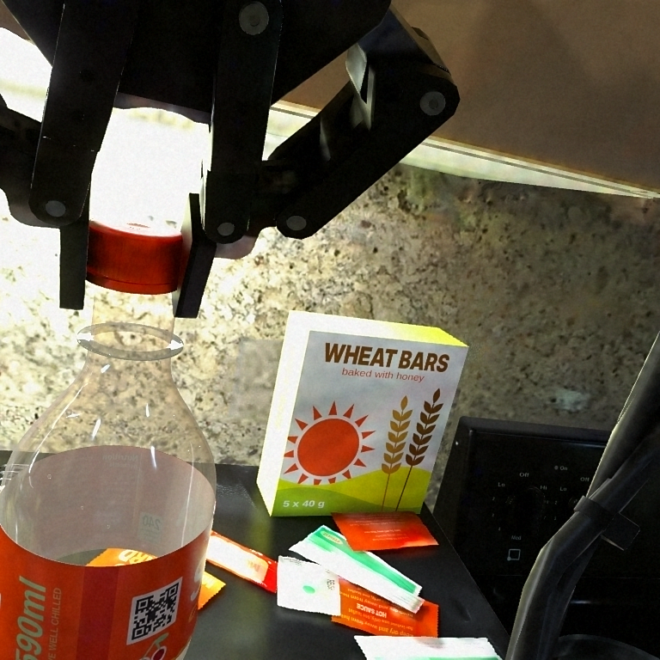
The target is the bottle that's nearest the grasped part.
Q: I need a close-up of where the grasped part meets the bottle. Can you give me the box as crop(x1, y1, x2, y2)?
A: crop(0, 200, 200, 400)
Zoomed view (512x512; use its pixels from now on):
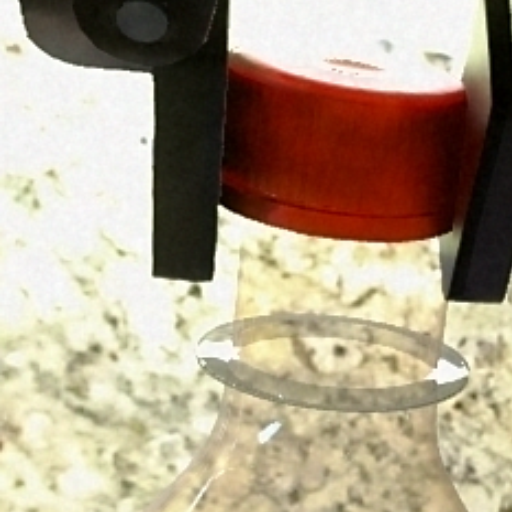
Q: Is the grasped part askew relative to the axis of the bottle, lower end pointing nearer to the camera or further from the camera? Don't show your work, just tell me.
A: further
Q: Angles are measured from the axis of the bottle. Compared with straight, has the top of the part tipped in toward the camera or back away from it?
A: It has tipped 3 degrees in toward the camera.
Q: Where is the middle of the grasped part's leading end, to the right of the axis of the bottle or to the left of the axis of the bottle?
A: left
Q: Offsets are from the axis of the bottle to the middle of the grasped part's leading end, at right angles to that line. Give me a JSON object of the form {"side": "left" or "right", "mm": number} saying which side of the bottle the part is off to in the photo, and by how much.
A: {"side": "left", "mm": 2.0}
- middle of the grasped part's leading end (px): (337, 202)
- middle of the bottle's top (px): (338, 352)
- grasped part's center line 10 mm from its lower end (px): (346, 123)
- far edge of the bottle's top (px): (341, 312)
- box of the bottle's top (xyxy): [196, 310, 470, 399]
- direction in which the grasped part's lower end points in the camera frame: [-0.22, 0.92, 0.31]
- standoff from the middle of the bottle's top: 19.3 mm
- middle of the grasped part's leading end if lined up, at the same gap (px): (354, 204)
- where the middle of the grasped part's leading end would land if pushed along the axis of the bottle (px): (321, 350)
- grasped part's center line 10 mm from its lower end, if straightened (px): (345, 122)
